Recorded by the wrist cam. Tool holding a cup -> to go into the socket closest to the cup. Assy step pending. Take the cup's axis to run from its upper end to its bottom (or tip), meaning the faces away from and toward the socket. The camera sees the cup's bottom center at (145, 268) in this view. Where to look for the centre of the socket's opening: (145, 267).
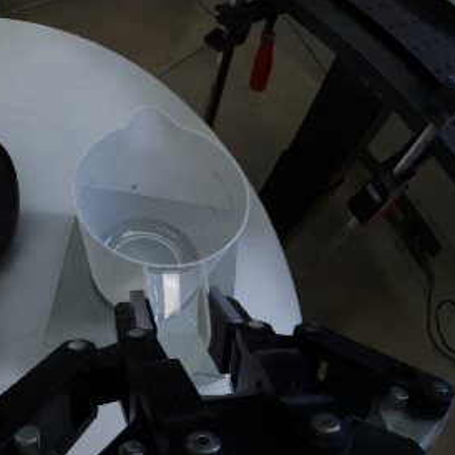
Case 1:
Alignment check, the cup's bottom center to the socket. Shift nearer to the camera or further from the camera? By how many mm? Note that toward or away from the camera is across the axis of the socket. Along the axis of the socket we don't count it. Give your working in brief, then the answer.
Bottom at (145, 268), socket at (145, 267)
Gap along the axis ≈ 8.4 mm
Pushed straight in, it lands at (144, 272)
Its miss has a component of 5.3 px nearer to the camera
Scale that way ≈ 1.43 px/mm
Offset = 5.3 / 1.43 = 3.7 mm
=> Further, 3.7 mm

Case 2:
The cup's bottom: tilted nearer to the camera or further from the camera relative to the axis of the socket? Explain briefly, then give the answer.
If it were straight, the cup would be seen about 22° from end-on
It's seen about 26° from end-on
Its upper end leans 26 - 22 = 4° further from the camera, so its bottom points nearer to the camera
=> Nearer

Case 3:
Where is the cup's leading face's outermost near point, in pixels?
(134, 313)

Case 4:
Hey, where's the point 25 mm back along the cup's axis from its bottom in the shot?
(149, 249)

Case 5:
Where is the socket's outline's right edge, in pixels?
(201, 279)

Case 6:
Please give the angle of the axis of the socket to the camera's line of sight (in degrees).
22°

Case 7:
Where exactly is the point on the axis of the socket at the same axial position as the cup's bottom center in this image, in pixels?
(146, 262)

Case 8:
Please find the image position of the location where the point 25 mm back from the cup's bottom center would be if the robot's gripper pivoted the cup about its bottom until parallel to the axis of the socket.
(148, 252)
